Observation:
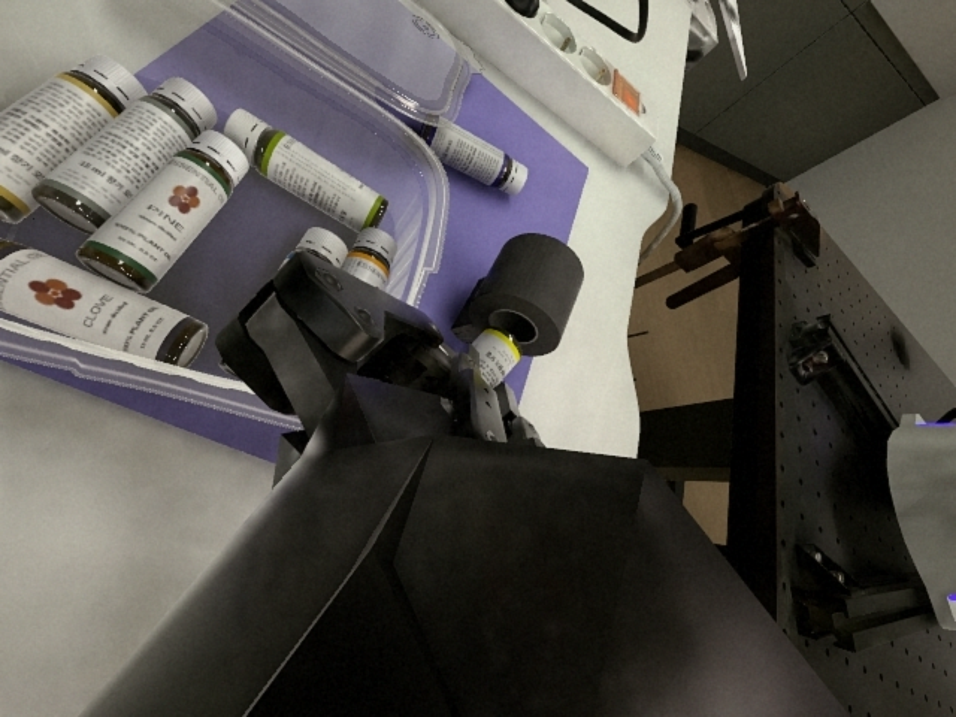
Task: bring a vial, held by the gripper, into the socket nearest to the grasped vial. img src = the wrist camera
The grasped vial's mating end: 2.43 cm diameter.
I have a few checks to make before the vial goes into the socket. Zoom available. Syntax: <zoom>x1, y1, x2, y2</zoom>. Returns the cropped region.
<zoom>440, 260, 590, 410</zoom>
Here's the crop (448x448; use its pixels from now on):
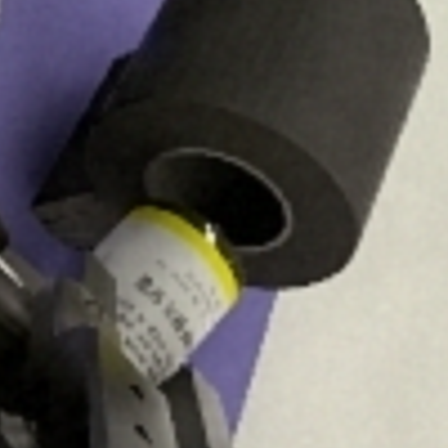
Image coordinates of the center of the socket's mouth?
(216, 202)
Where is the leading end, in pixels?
(192, 246)
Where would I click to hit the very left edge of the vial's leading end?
(140, 205)
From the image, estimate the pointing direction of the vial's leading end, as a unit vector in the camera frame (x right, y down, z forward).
[0.62, -0.67, 0.40]
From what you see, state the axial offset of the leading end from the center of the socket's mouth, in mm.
8.1
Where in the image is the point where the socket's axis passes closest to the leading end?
(200, 237)
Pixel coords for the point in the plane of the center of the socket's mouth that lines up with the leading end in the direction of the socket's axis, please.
(208, 211)
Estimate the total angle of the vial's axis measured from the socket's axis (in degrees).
15
